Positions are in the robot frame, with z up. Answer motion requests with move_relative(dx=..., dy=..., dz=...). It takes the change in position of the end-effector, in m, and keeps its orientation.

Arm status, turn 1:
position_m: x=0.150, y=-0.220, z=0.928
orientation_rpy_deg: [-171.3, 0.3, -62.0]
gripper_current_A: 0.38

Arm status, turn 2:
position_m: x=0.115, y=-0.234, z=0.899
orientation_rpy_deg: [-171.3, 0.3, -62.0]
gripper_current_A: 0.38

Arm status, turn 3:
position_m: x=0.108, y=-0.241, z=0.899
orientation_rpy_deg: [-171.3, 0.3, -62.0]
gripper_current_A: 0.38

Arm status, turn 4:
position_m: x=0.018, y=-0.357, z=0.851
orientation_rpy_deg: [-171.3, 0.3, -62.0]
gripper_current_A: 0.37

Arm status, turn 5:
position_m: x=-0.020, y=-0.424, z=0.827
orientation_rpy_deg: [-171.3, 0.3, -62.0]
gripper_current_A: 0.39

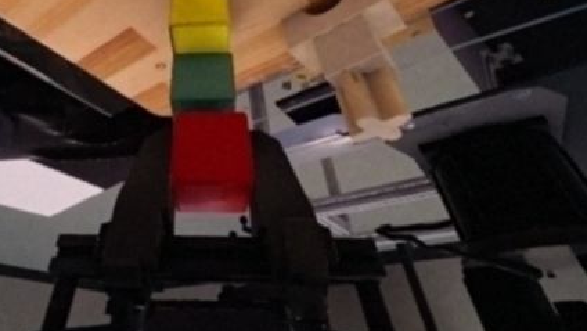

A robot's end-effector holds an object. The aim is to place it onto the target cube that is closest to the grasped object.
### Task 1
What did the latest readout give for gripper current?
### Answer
0.39 A
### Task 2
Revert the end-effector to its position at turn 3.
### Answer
move_relative(dx=0.128, dy=0.183, dz=0.072)
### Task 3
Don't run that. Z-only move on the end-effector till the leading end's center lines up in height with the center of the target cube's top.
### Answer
move_relative(dx=0.000, dy=0.000, dz=-0.009)
